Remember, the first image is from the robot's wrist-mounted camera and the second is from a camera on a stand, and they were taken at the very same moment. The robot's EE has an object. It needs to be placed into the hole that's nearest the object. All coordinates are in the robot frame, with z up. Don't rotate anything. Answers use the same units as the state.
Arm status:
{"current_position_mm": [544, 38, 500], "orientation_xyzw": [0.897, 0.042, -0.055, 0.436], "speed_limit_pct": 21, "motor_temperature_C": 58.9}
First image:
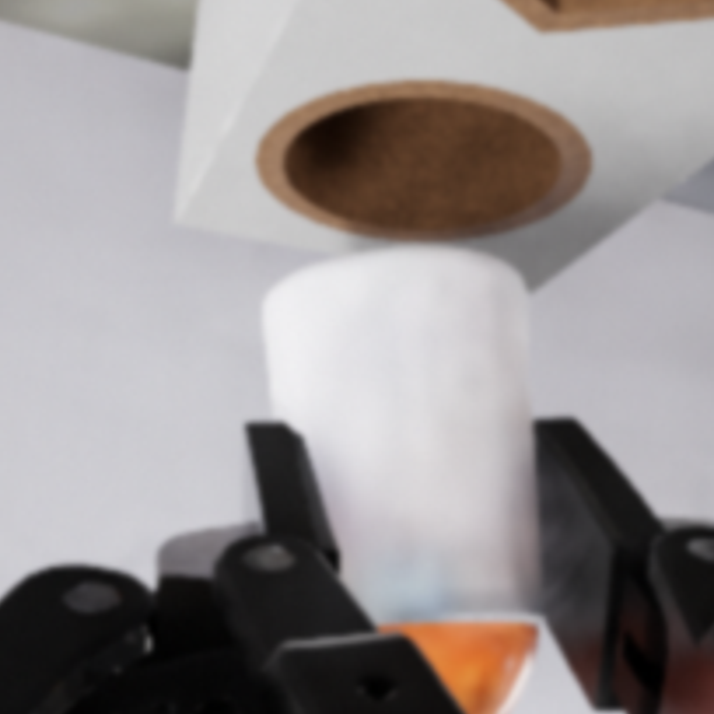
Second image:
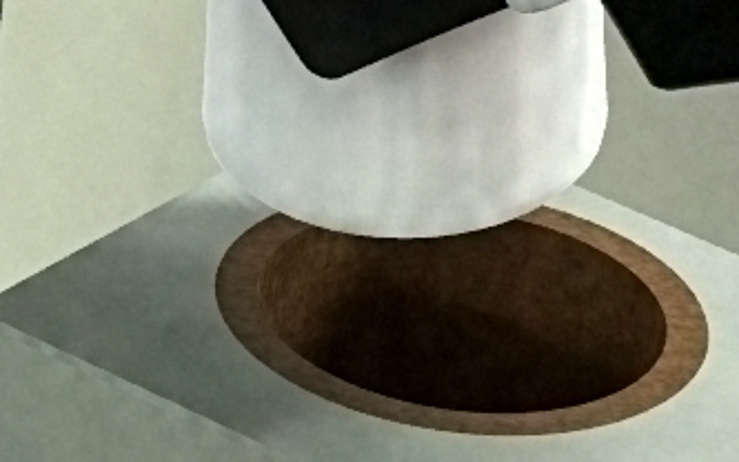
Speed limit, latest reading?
21%

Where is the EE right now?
[544, 38, 500]

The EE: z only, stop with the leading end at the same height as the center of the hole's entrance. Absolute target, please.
[544, 38, 486]

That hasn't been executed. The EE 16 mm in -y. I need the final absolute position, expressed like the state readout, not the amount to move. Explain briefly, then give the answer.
Now at [544, 38, 500]
Move by [0, -16, 0]
x: 544 + 0 = 544
y: 38 - 16 = 22
z: 500 + 0 = 500
=> [544, 22, 500]
